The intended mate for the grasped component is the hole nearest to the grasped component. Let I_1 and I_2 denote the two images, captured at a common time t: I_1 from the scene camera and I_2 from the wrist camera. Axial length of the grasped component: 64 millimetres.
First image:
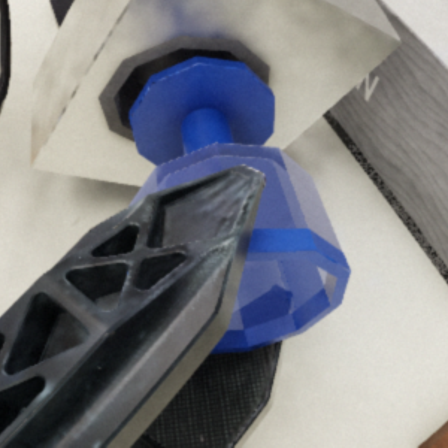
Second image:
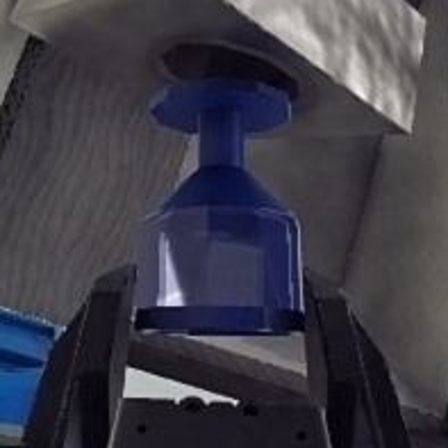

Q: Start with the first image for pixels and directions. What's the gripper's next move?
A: Tilt the grasped component's tail end 14° away from the viewer, pivoting on its leading end. Move the grasped component 3.5 mm to the left. Then guide it straight in.
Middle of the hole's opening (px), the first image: [186, 99]
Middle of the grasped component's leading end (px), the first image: [202, 118]
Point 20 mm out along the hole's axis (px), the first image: [199, 154]
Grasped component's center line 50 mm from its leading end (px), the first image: [233, 257]
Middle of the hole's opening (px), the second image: [229, 76]
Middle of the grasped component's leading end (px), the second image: [221, 103]
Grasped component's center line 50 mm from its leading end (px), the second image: [220, 276]
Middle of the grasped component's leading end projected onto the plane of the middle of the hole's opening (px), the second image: [227, 80]
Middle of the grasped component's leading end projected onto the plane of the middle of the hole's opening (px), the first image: [198, 97]

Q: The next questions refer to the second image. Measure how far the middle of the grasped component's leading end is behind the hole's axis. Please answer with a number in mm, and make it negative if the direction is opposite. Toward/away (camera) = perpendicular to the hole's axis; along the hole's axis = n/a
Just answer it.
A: +3.5

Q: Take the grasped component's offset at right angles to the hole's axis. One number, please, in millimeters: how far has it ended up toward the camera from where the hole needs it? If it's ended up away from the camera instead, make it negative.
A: -3.5 mm

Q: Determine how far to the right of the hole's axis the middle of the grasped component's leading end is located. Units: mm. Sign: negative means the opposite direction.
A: -0.4
